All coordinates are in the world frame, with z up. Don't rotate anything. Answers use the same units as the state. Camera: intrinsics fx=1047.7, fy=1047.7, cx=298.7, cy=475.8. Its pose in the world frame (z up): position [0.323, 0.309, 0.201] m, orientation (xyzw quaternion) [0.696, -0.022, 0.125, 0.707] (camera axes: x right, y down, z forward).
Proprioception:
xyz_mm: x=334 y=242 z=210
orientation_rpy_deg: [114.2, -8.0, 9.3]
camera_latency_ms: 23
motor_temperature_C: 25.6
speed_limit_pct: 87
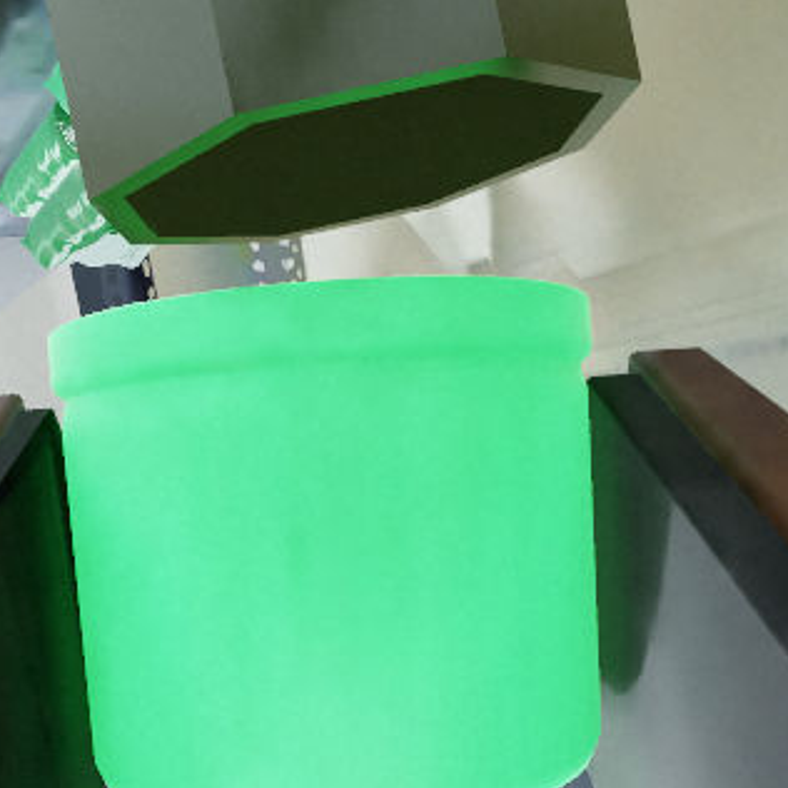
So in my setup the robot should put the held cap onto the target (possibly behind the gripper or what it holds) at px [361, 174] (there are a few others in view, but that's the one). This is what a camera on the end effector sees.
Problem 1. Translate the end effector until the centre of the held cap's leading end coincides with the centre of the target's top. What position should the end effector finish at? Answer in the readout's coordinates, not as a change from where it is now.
x=335 y=255 z=205
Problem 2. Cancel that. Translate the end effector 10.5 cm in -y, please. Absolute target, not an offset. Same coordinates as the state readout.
x=334 y=137 z=210
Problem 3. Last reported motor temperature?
25.6 C
